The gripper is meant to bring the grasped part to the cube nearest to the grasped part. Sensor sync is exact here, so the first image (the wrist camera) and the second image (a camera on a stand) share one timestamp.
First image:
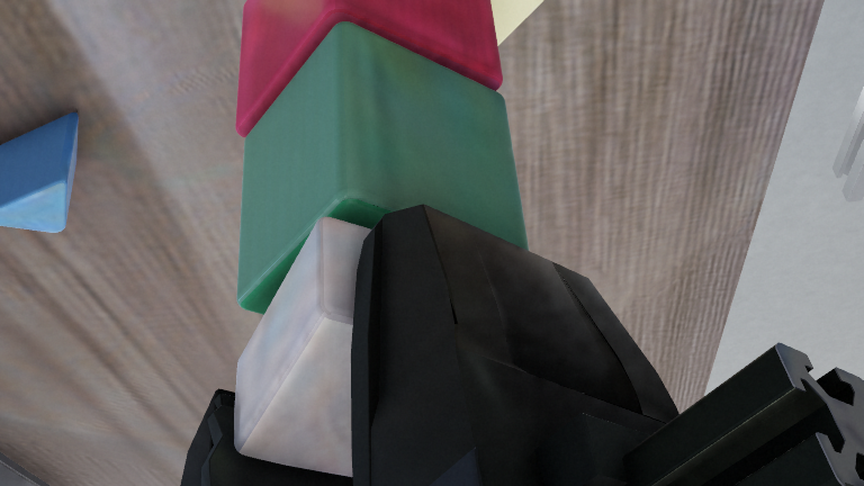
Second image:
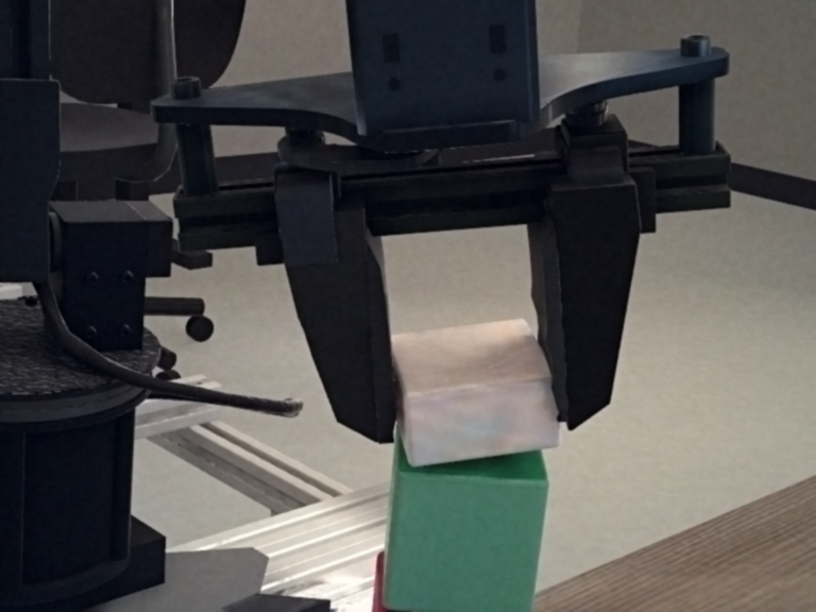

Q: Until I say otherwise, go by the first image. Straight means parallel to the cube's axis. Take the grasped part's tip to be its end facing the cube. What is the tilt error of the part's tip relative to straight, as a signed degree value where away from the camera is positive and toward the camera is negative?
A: +11°
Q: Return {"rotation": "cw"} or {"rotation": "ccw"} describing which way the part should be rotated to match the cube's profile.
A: {"rotation": "cw"}
